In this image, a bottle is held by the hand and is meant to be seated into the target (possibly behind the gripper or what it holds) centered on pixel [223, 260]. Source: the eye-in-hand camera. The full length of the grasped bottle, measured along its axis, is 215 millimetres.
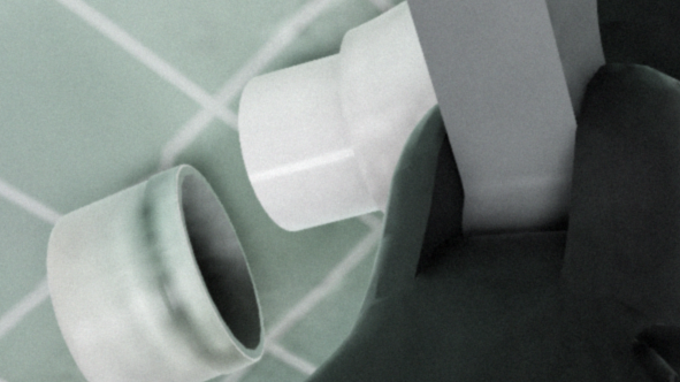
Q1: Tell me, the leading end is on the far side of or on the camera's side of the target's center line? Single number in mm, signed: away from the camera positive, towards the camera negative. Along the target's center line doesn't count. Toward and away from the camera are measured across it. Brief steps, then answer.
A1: Leading end at [279, 152], target at [223, 260]
Gap along the axis ≈ 15.5 mm
Pushed straight in, it lands at [200, 184]
Its miss has a component of 6.5 px away from the camera
Scale that way ≈ 1.32 px/mm
Offset = 6.5 / 1.32 = 4.9 mm
Answer: +4.9

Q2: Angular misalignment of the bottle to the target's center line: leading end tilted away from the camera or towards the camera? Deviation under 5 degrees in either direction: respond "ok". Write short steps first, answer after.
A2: If it were straight, the bottle would be seen about 82° from end-on
It's seen about 66° from end-on
Its back end leans 82 - 66 = 16° towards the camera, so its leading end points away from the camera
Answer: Away

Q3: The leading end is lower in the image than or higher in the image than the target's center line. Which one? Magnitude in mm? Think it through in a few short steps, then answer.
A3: Leading end at [279, 152], target at [223, 260]
Gap along the axis ≈ 15.5 mm
Pushed straight in, it lands at [200, 184]
Its miss has a component of 79.1 px up in the image
Scale that way ≈ 5.45 px/mm
Offset = 79.1 / 5.45 = 14.5 mm
Answer: 14.5 mm higher

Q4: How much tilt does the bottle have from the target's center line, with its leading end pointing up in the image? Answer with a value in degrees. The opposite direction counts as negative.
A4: +7
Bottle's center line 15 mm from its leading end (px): [353, 133]
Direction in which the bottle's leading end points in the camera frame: [-0.96, 0.26, 0.14]
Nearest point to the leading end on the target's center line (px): [304, 226]
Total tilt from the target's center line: 17 degrees
